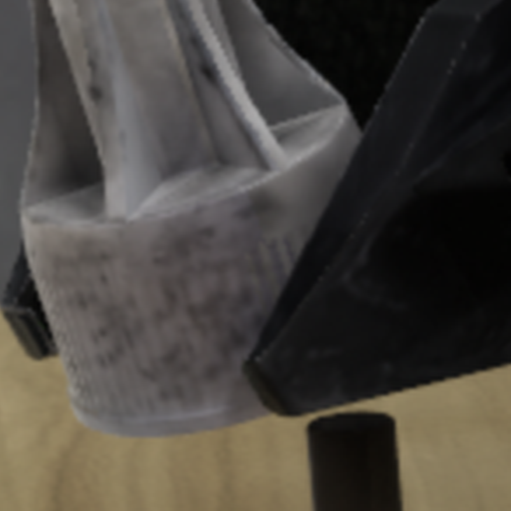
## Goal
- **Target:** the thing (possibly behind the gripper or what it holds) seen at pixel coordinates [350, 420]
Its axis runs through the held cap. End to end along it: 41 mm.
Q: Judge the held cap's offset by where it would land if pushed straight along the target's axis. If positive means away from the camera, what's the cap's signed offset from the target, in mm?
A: -2.5 mm
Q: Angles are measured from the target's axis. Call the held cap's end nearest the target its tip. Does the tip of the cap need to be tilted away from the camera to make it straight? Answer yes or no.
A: no
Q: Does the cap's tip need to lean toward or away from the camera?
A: It needs to lean toward the camera.
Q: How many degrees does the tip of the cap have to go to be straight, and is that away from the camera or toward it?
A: 7.3°, toward the camera
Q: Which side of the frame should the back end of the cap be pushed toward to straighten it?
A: Right
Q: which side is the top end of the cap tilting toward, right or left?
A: left
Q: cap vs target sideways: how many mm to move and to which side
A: 7.5 mm, right
